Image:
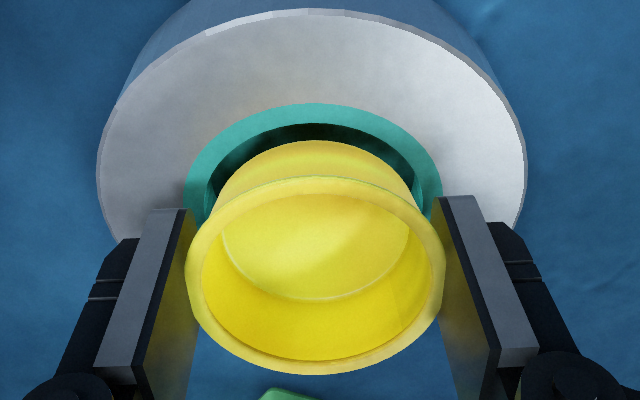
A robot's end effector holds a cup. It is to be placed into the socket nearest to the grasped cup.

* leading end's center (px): (315, 227)
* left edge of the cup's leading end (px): (214, 229)
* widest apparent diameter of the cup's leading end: 202 px
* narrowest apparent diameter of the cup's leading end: 162 px
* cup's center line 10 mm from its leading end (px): (315, 258)
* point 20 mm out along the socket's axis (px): (315, 287)
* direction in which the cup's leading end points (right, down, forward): [-0.02, -0.56, 0.83]
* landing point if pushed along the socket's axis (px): (314, 213)
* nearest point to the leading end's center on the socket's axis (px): (313, 227)
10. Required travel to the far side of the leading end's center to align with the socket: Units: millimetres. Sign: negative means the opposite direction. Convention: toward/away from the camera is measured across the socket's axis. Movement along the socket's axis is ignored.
0
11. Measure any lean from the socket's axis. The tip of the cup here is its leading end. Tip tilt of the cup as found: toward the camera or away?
As found, the tip is tilted 7° away from the camera.
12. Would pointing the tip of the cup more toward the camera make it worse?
No
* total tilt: 7°
